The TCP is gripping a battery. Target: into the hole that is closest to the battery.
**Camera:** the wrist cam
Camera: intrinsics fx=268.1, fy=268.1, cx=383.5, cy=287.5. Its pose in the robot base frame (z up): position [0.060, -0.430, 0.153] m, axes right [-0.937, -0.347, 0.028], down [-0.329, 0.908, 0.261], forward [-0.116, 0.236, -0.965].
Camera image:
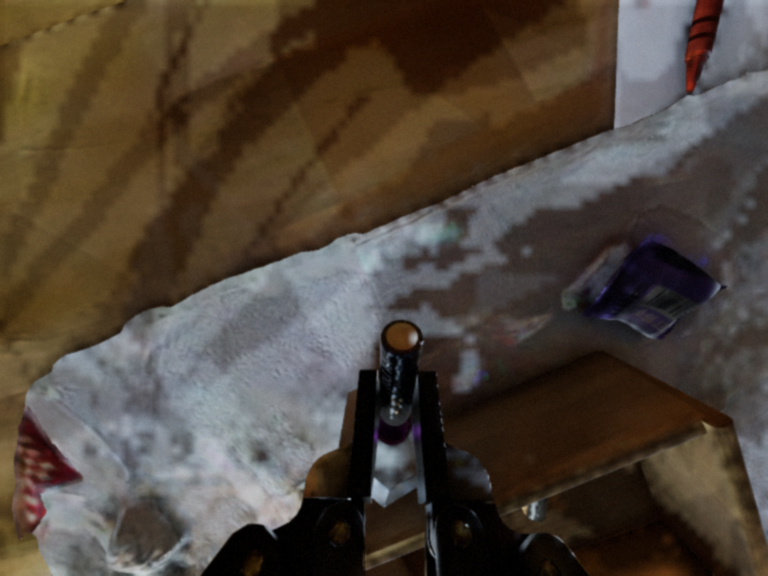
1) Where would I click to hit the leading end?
(394, 410)
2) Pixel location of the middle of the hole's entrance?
(391, 422)
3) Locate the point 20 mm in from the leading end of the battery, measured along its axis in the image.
(398, 386)
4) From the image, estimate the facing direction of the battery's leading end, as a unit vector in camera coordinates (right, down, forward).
[-0.05, 0.75, 0.66]
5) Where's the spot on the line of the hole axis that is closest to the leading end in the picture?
(394, 406)
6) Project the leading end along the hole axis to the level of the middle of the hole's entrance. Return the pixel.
(391, 426)
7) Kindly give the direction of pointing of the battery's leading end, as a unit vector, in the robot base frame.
[-0.27, 0.85, -0.45]
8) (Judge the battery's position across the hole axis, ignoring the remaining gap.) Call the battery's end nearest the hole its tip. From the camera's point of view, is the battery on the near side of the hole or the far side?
The near side.
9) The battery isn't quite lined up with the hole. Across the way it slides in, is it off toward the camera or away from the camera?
toward
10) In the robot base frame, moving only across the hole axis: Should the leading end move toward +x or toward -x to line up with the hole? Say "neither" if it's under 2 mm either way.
neither
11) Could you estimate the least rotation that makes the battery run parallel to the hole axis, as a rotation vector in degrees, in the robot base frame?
[1, 0, -1]
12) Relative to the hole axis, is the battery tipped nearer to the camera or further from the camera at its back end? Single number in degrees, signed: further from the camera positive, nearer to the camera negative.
-1
